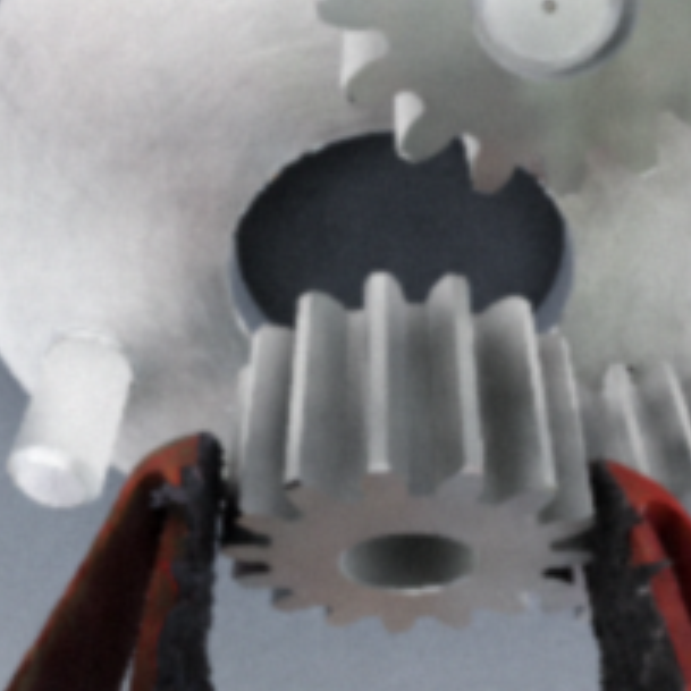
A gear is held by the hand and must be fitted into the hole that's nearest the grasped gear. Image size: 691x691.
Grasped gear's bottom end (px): (406, 386)
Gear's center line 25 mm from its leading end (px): (409, 564)
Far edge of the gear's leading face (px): (409, 473)
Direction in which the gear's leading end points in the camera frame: [0.05, -0.75, 0.66]
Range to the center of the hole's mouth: 12.5 cm
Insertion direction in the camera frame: [0.05, -0.67, 0.74]
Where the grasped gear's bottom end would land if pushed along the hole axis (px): (402, 285)
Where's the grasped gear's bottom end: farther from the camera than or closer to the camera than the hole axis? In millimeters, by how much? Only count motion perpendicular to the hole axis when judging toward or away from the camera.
0.0 mm
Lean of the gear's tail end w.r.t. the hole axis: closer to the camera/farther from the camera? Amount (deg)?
Farther, 7°
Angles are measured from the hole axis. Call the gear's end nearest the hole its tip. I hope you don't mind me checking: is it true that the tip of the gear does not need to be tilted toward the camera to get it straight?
Yes
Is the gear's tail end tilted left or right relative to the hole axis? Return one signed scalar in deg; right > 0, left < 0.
-1
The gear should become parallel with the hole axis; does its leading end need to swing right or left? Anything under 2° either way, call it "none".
none
